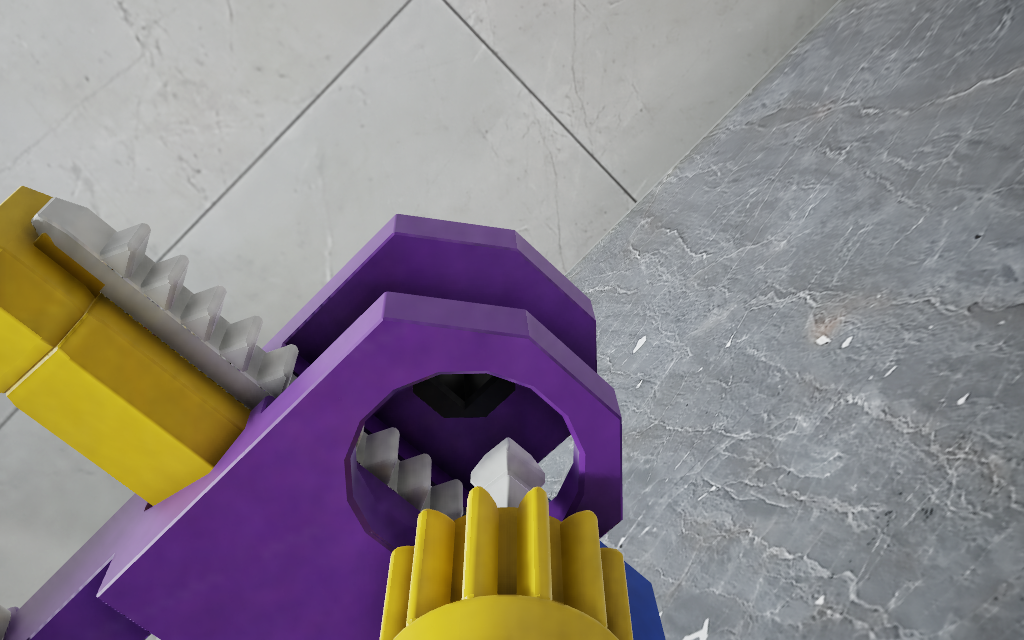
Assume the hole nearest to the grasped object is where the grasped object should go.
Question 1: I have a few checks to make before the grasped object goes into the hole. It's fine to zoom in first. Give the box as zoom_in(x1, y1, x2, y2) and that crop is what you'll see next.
zoom_in(210, 220, 630, 640)
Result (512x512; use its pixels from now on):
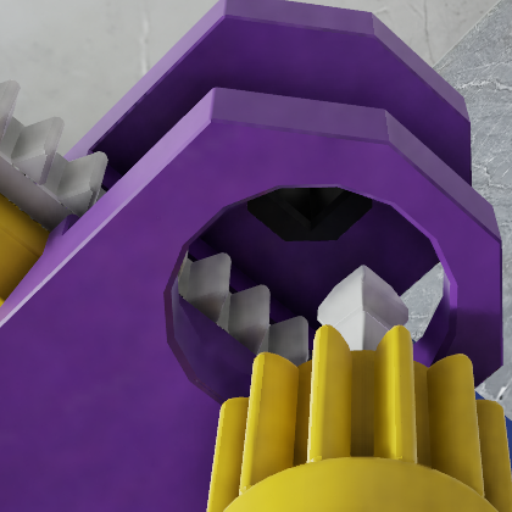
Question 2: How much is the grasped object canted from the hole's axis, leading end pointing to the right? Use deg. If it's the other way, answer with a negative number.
+3
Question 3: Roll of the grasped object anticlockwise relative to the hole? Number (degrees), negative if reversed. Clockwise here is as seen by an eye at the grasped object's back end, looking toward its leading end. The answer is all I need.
+1
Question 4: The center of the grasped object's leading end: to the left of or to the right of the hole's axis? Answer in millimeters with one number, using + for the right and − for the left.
+5.5
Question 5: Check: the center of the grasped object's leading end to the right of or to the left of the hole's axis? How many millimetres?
5.5 mm right
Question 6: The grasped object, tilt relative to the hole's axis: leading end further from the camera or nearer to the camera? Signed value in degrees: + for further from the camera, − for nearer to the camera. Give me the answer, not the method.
-5
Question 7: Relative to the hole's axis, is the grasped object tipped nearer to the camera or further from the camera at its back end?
further
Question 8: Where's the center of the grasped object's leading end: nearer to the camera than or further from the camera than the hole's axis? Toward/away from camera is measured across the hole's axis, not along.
further
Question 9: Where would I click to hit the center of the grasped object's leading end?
(363, 286)
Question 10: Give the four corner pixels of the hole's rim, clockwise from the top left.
(264, 185), (309, 145), (353, 185), (308, 224)
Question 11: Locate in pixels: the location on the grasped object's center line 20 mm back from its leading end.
(362, 414)
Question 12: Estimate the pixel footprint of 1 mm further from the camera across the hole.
7.4
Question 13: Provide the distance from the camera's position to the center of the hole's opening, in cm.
16.8 cm
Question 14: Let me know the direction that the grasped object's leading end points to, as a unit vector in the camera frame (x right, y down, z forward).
[0.00, -0.51, 0.86]
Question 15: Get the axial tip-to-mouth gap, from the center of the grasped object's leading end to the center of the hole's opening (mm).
19.6
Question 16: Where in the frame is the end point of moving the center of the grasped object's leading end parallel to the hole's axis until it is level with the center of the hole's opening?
(355, 199)
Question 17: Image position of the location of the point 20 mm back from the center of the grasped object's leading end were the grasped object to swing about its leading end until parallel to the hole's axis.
(373, 399)
